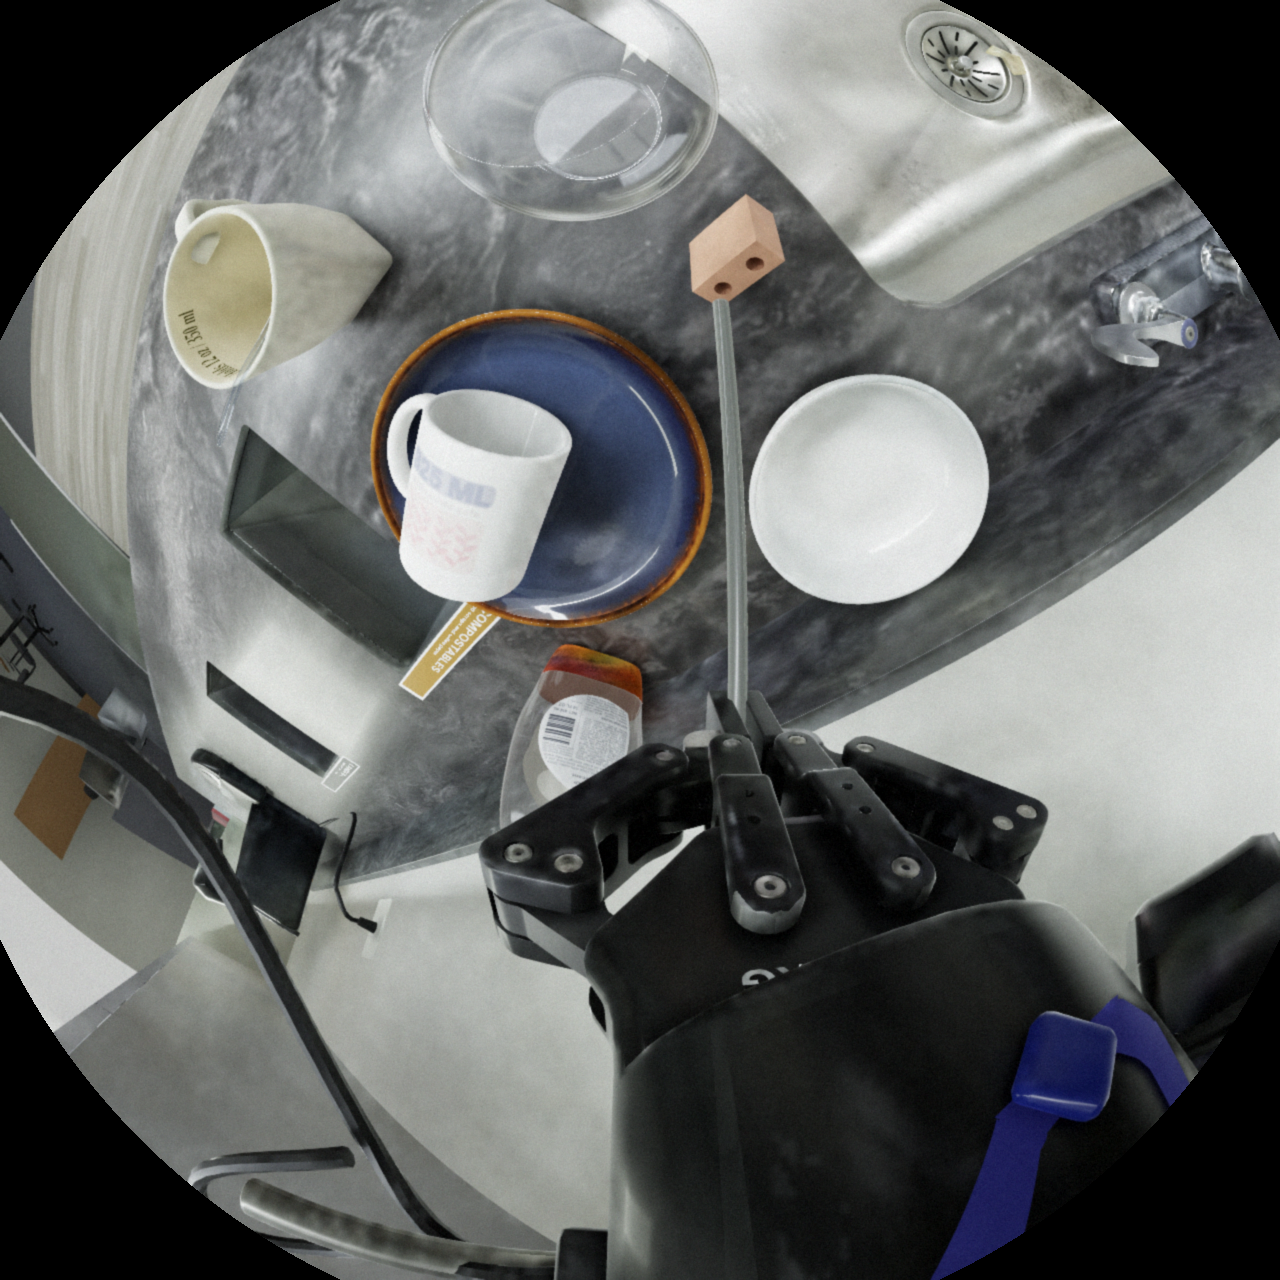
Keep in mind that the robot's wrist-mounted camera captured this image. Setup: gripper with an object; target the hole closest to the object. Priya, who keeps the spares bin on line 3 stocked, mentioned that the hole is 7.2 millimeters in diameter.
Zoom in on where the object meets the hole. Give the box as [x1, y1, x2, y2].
[670, 260, 770, 360]
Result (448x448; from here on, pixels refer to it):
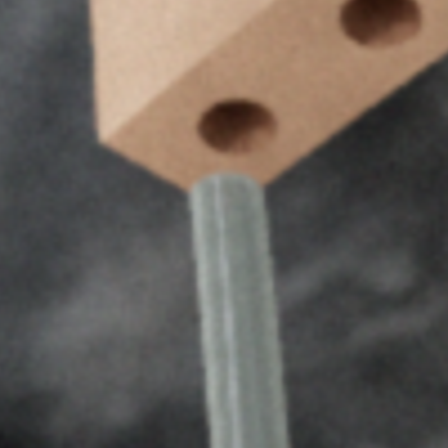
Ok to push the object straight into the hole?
No. Tilt the object's back end 6 degrees nearer to the camera, pivoting on its leading end. Shift the object 0.2 cm to the right and 0.6 cm nearer to the camera. Then guide it straight in.
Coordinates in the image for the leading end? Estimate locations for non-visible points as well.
(226, 194)
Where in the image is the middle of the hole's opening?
(237, 127)
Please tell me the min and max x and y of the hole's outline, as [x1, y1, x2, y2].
[197, 99, 277, 155]
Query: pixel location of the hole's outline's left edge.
(197, 129)
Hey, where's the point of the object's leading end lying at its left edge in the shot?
(190, 196)
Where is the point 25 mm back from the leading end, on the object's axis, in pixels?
(246, 401)
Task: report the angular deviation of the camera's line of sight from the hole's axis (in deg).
42 degrees
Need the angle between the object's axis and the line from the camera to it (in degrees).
49 degrees
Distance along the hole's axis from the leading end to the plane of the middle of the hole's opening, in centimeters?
0.3 cm
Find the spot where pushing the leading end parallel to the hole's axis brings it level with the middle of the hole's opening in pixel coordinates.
(224, 172)
